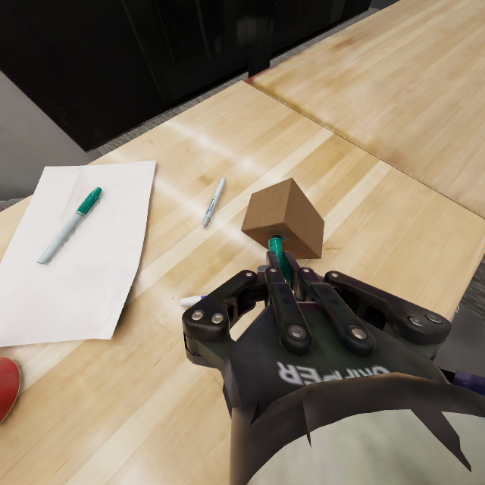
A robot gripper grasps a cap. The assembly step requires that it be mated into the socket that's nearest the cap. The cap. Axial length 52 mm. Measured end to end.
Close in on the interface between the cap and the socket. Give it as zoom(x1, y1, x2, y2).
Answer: zoom(220, 200, 320, 300)
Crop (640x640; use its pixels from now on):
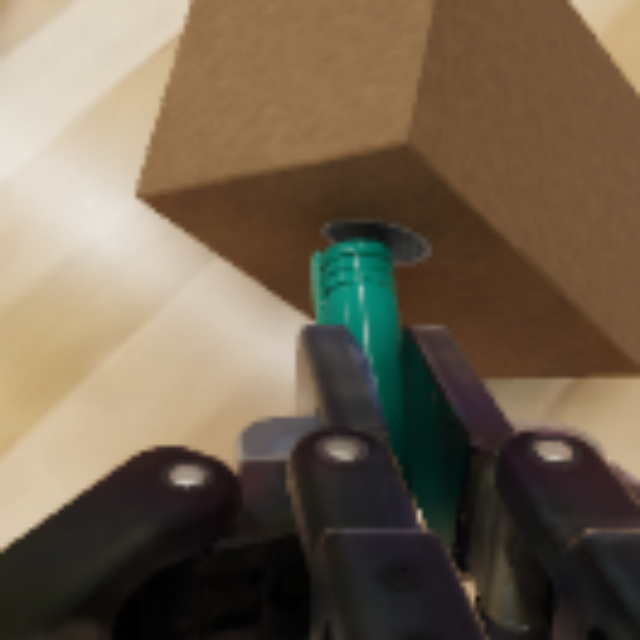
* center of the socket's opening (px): (374, 241)
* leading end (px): (350, 254)
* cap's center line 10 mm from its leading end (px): (356, 309)
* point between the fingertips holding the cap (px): (367, 379)
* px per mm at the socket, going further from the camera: 2.5
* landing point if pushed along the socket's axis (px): (355, 230)
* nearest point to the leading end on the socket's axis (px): (370, 266)
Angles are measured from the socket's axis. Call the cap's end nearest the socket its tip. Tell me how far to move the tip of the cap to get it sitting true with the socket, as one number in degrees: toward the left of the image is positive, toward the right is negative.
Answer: -16°
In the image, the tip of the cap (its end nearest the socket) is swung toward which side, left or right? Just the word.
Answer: left
